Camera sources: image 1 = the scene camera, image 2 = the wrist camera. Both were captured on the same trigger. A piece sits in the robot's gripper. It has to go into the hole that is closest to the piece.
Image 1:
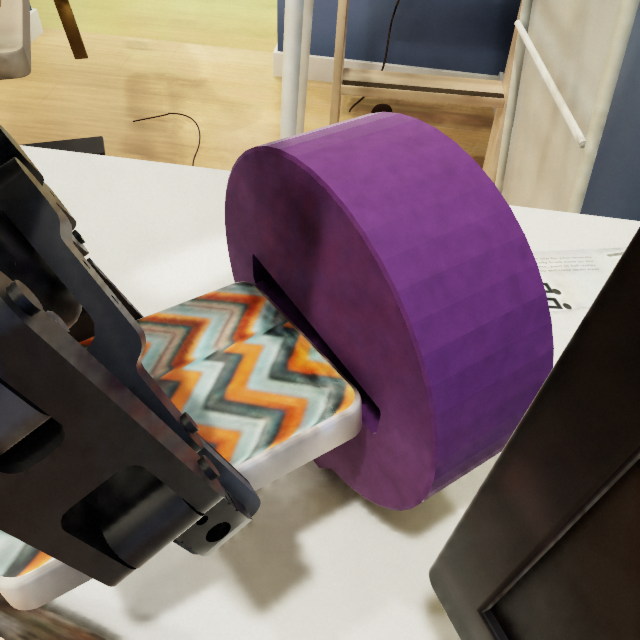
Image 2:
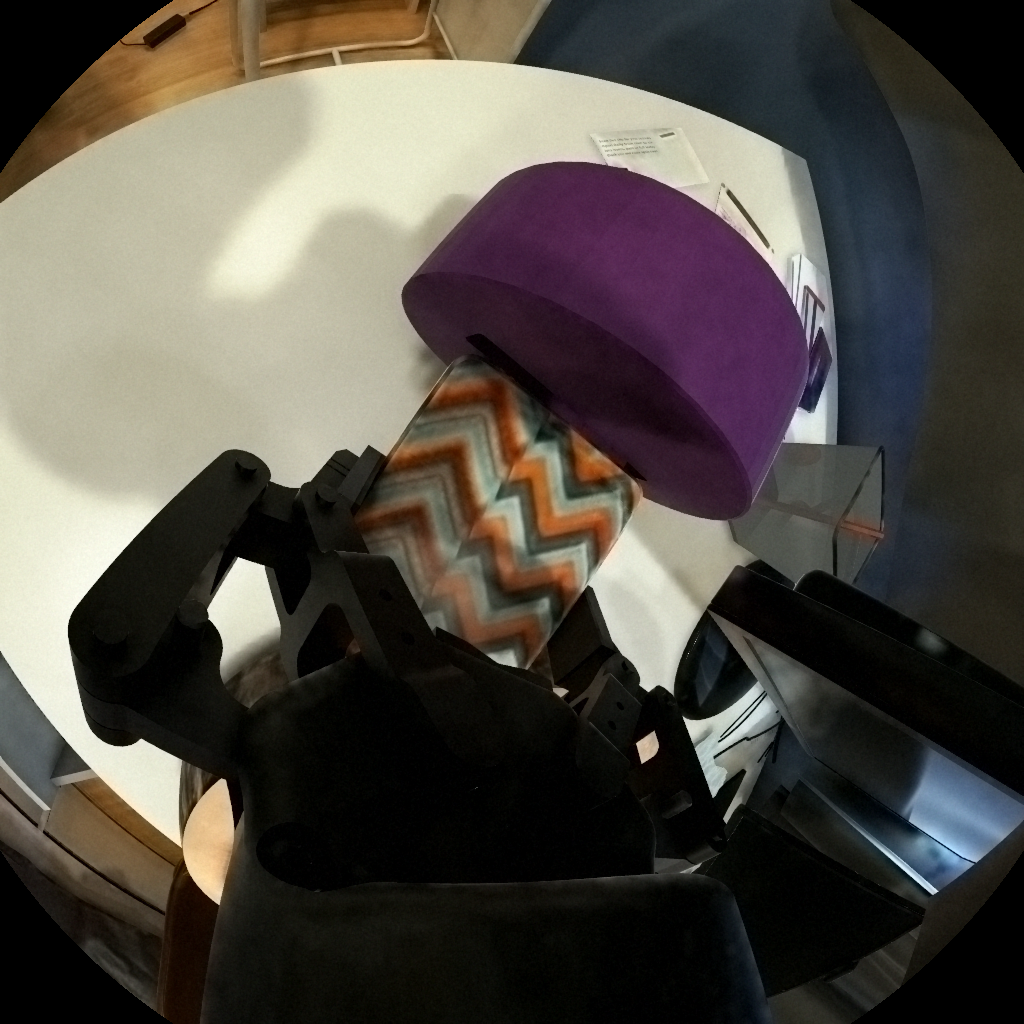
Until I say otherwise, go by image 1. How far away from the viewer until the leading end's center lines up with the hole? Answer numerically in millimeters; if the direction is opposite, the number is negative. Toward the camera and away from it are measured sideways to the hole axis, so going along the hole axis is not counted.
-1

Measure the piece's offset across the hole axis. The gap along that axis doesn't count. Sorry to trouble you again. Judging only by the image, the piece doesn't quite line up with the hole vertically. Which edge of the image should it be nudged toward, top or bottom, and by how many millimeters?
Top, 2 mm

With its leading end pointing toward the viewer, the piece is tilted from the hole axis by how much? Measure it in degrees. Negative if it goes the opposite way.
1

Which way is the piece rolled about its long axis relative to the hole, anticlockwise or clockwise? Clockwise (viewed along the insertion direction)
anticlockwise
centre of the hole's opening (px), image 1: (308, 337)
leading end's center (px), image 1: (303, 344)
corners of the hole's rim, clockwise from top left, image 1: (252, 252), (381, 411), (375, 437), (253, 280)
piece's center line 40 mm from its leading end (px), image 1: (196, 392)
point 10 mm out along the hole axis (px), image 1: (283, 348)
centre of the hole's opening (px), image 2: (565, 414)
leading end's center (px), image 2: (560, 421)
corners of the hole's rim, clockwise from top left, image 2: (463, 337), (480, 332), (648, 482), (623, 473)
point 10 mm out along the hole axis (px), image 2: (549, 438)
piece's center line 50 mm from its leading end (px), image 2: (476, 546)
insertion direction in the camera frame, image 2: [0.55, -0.84, 0.00]
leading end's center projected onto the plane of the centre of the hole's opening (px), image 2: (564, 415)
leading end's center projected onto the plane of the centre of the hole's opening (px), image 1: (309, 341)
